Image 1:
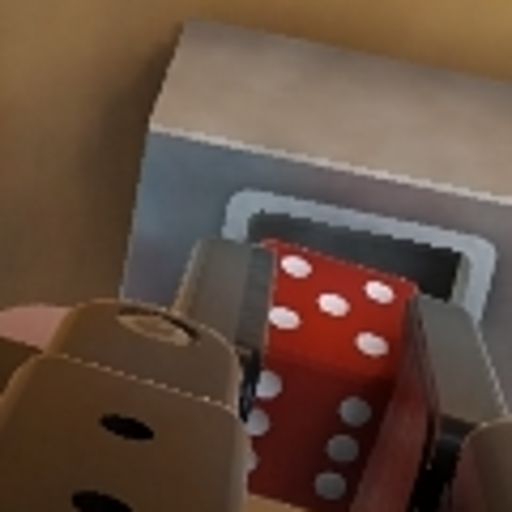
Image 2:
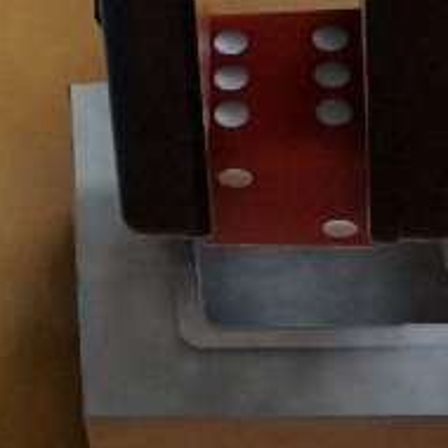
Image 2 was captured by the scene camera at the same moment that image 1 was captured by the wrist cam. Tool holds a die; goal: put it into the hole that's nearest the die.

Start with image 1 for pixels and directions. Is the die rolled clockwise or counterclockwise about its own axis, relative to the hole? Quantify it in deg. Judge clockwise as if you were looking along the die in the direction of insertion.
Clockwise, 5°
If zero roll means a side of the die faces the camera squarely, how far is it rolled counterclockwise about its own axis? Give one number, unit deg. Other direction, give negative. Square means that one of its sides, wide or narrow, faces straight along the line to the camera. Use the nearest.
-6
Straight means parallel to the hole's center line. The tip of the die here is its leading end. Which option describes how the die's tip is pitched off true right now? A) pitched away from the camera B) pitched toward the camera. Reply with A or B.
A
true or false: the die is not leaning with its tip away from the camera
false
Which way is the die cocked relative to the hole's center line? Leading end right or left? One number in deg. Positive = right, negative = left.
+1
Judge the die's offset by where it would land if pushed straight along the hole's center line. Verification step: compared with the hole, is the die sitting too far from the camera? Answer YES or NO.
NO
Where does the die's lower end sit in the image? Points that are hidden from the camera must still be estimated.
(319, 324)
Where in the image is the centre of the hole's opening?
(340, 324)
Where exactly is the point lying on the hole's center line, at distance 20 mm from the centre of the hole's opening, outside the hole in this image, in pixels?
(320, 481)
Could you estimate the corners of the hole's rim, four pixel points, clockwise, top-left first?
(248, 207), (476, 254), (429, 435), (212, 390)
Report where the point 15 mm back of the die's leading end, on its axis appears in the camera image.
(298, 432)
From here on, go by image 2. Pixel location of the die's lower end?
(289, 179)
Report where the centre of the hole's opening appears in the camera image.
(318, 218)
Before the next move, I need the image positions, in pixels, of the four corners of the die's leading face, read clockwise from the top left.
(198, 112), (380, 109), (391, 253), (197, 250)
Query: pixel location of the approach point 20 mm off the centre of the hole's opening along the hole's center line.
(319, 96)
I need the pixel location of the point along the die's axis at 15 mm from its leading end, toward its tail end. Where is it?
(281, 78)
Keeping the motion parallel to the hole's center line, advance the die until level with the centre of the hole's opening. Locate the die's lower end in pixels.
(289, 198)
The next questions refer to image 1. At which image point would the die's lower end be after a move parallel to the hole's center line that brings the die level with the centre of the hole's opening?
(323, 300)
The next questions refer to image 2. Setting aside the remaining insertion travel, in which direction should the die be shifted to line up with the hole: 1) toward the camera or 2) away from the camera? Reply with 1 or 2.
1
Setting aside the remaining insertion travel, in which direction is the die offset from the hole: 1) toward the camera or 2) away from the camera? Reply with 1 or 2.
2
